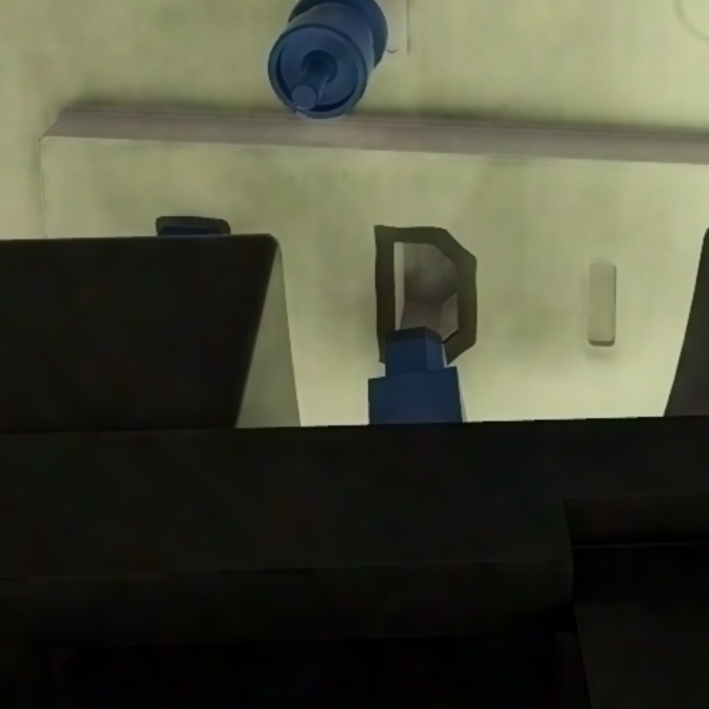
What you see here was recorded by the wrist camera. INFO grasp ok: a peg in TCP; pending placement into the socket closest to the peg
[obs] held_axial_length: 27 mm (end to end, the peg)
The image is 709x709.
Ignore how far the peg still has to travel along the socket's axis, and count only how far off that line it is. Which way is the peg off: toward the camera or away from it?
Away from the camera, 5.6 mm.

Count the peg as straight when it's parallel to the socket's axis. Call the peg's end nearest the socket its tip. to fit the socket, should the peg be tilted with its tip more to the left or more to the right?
right

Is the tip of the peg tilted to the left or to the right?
The tip is tilted to the left.

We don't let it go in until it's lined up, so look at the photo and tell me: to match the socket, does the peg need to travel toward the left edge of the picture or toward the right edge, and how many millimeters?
Toward the left edge, 1.1 mm

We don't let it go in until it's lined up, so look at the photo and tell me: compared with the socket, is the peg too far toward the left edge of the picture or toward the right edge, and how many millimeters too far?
Toward the right edge, 1.1 mm

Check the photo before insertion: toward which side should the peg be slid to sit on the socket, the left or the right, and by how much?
The left, 1.1 mm

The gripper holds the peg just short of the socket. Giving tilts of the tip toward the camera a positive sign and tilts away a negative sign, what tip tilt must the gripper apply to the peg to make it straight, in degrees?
-6°

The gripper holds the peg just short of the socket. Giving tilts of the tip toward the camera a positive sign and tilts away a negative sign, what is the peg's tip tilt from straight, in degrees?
+6°

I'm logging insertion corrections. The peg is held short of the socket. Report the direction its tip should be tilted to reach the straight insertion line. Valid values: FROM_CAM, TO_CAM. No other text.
FROM_CAM
